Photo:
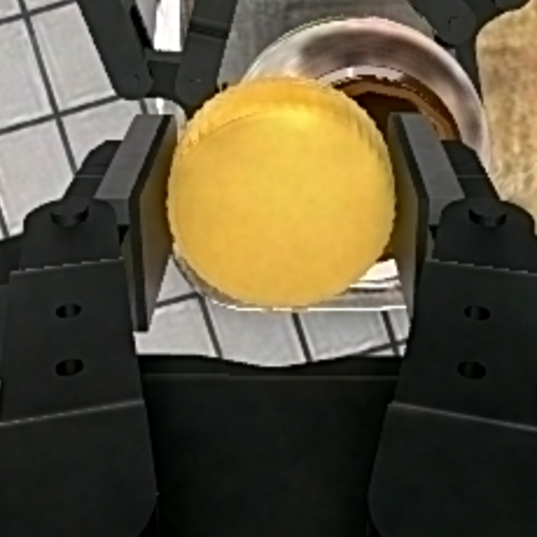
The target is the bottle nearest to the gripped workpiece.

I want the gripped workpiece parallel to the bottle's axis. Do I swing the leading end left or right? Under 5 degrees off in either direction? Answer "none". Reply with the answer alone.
none
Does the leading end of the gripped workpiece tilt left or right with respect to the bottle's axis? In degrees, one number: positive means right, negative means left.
0
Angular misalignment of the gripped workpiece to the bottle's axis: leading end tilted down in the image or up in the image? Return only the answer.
up
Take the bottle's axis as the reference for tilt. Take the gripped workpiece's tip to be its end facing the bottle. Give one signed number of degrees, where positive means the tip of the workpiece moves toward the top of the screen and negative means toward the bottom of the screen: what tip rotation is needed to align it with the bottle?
-18
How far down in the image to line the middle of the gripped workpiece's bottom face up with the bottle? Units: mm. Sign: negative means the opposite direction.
+0.1
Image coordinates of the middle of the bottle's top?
(373, 173)
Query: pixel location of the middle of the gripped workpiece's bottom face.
(281, 177)
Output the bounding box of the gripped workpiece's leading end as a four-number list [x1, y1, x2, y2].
[172, 74, 390, 272]
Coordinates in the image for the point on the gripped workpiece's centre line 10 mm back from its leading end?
(280, 203)
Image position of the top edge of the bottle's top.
(373, 83)
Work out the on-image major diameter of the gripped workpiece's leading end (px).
219 px
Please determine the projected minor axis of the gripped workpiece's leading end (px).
197 px
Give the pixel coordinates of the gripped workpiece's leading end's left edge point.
(172, 177)
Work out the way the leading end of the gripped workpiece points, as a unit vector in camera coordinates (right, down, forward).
[0.03, -0.34, 0.94]
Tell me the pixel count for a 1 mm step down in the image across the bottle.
5.3
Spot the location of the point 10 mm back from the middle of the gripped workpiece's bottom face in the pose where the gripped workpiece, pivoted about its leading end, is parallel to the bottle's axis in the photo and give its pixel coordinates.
(281, 186)
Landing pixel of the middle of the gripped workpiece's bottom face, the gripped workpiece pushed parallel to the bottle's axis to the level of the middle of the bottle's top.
(281, 172)
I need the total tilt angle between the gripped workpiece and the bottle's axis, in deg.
18 degrees
